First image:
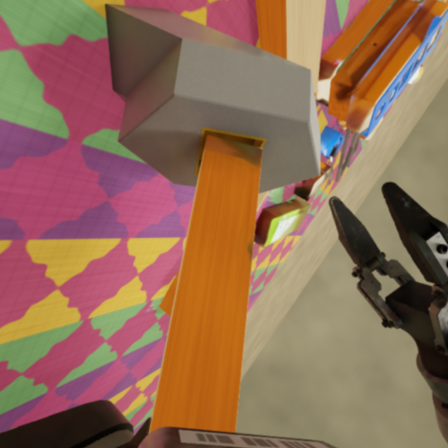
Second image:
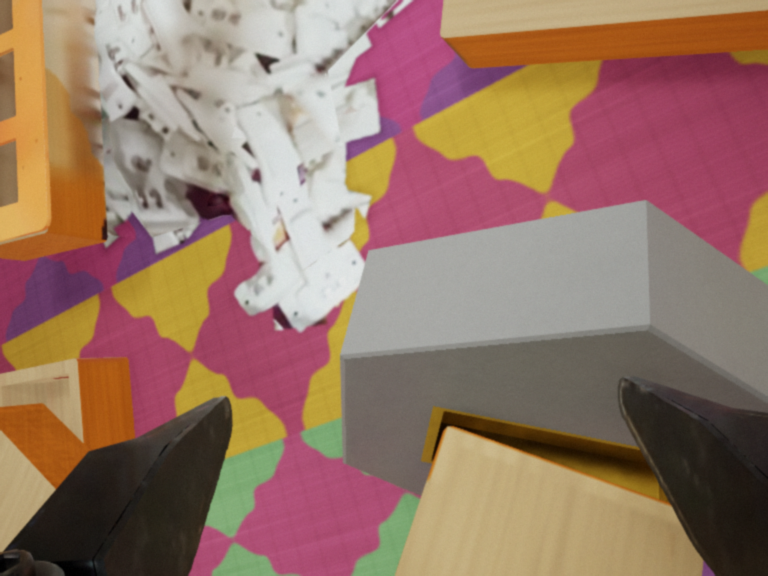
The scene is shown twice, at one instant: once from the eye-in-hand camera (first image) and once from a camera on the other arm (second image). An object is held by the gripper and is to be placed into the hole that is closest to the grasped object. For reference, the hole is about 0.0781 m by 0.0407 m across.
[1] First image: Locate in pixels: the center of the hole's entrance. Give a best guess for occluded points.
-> (225,160)

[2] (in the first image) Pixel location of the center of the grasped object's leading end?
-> (225,169)

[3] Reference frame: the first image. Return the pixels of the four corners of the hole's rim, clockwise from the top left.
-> (204,130), (263,141), (240,181), (196,175)

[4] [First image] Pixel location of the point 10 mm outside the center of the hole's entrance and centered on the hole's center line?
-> (224,171)

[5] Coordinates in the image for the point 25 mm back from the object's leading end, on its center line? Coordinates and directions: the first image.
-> (221,197)

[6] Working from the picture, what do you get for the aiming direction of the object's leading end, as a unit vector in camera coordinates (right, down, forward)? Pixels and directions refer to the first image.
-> [0.10, -0.90, 0.43]

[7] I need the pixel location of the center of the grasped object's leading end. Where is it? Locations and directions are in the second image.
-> (556,487)

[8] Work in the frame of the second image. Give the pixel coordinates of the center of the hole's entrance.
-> (558,462)

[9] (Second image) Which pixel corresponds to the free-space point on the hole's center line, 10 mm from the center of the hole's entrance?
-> (556,493)

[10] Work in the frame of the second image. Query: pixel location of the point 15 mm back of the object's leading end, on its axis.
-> (545,534)

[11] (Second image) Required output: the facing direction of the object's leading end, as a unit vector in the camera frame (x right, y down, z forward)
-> [0.34, -0.80, 0.50]

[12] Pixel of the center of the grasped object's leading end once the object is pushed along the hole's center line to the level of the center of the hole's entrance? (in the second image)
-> (558,461)

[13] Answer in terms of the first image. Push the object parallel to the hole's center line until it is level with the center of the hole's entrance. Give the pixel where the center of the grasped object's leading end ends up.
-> (226,160)

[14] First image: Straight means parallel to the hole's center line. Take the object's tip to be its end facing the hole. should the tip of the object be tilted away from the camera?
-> no

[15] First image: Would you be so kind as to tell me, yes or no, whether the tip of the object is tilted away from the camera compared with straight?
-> Yes

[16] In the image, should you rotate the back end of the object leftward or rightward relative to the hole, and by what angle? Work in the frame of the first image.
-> Rightward, 2.7°

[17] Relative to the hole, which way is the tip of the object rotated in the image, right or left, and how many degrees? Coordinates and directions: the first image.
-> Right, 2.7 degrees

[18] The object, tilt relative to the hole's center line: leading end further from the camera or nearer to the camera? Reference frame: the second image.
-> Nearer
